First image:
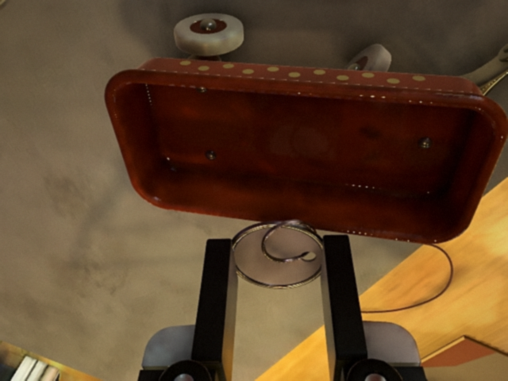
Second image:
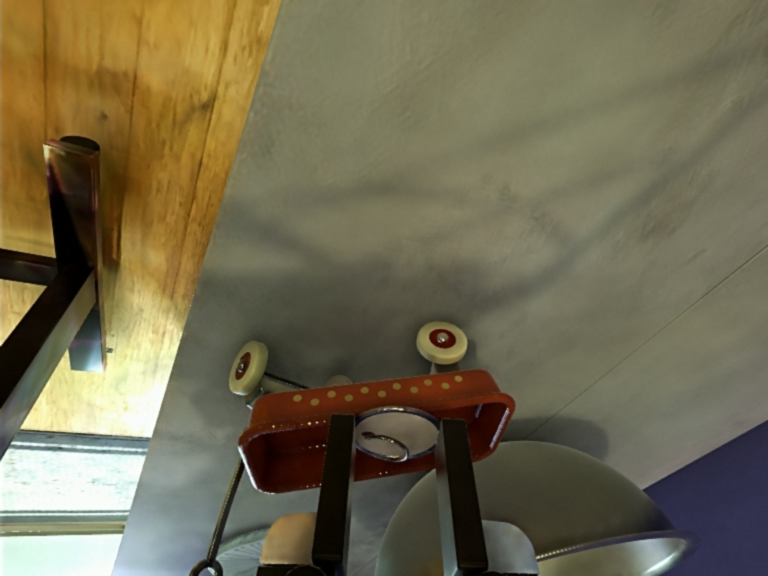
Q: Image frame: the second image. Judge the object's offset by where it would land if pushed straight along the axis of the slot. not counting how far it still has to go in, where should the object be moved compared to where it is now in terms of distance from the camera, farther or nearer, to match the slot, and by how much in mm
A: farther, 27 mm

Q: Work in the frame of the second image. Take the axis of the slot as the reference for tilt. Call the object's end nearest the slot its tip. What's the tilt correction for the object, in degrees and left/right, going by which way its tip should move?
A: 11° left

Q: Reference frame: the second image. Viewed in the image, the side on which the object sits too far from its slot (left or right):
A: Right

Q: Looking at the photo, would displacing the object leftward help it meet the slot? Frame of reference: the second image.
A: Yes

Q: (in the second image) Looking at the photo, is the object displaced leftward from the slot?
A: No
